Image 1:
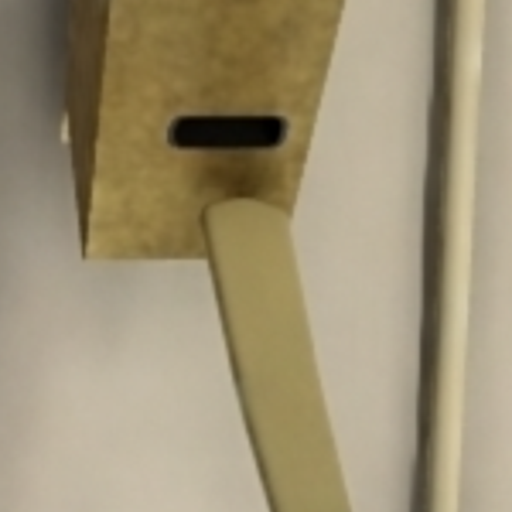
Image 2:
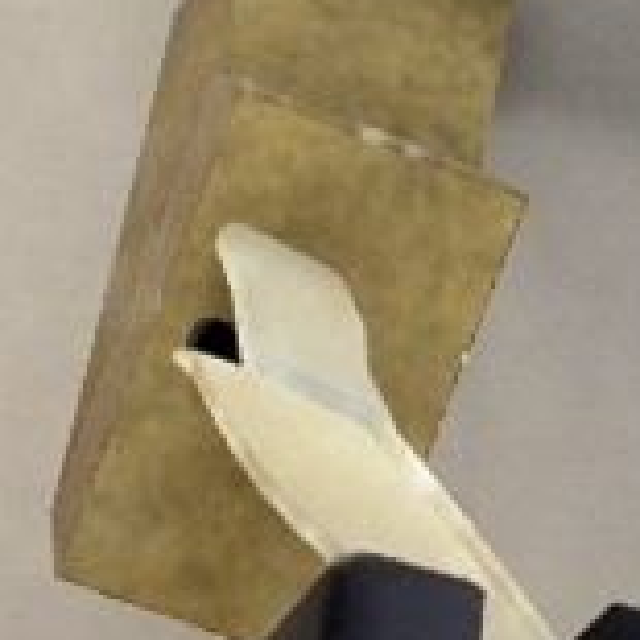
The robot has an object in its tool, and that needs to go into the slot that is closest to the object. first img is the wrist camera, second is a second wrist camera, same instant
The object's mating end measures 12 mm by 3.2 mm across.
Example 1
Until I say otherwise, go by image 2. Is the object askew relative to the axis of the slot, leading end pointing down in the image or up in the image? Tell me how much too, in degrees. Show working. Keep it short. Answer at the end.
Leading end at (277, 260)
50 mm back along its center line: (329, 354)
If it were straight, that would be at (338, 342)
The difference has a component of 12.0 px down in the image
At about 13.84 px/mm, that's 12.0 / 13.84 = 0.9 mm
Its back end leans asin(0.9 / 50) = 1° that way, so its leading end points up in the image
=> 1° up
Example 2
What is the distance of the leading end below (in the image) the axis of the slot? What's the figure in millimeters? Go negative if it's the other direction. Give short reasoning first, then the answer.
Leading end at (277, 260), slot at (267, 367)
Gap along the axis ≈ 2.1 mm
Pushed straight in, it lands at (275, 257)
Its miss has a component of 110.3 px up in the image
Scale that way ≈ 11.14 px/mm
Offset = 110.3 / 11.14 = 9.9 mm
=> -9.9
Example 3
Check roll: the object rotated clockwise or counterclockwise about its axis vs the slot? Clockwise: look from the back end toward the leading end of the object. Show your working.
Across its leading end, its midline runs from (269, 276) to (286, 244)
Matched to the slot, that would run from (271, 277) to (284, 243)
So it's rolled about 6° clockwise
=> clockwise
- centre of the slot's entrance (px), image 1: (227, 132)
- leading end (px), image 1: (240, 202)
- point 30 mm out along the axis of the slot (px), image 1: (258, 325)
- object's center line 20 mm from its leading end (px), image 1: (261, 323)
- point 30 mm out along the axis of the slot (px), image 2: (298, 425)
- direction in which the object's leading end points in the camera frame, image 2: [-0.12, -0.17, 0.98]
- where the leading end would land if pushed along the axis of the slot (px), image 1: (238, 189)
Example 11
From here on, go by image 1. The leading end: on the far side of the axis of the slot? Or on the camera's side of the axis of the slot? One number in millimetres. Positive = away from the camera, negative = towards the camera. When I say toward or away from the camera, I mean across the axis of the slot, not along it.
9.9
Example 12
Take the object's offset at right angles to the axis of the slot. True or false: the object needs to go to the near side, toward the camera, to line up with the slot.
True
